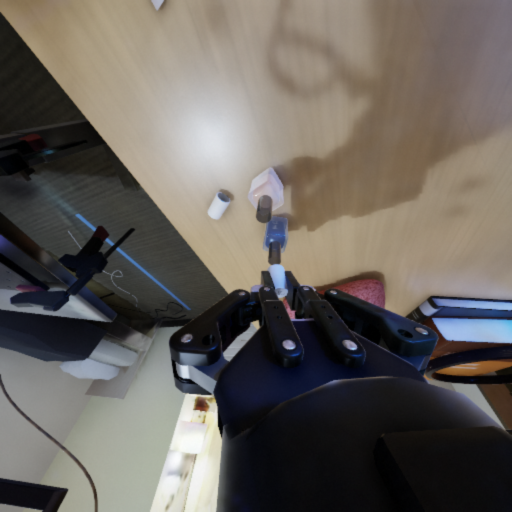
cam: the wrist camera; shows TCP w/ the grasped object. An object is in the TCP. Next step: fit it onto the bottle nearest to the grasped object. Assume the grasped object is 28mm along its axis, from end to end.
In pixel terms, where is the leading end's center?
x=275, y=270

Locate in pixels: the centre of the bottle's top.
x=274, y=261

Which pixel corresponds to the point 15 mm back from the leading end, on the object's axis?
x=277, y=282

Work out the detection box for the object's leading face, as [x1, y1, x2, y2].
[267, 264, 284, 275]

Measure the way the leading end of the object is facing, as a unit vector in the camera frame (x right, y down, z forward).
[-0.04, -0.70, 0.71]

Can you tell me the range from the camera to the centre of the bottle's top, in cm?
17.7 cm

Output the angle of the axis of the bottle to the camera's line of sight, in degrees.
47

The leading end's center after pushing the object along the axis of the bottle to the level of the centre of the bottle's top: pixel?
x=275, y=263

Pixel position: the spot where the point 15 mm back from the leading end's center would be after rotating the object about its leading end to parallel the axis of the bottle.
x=275, y=282

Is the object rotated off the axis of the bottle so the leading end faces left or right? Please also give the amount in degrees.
8° left

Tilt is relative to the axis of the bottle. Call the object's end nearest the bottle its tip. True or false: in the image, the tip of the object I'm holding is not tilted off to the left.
False

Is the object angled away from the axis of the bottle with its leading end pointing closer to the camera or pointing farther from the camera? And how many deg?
0°
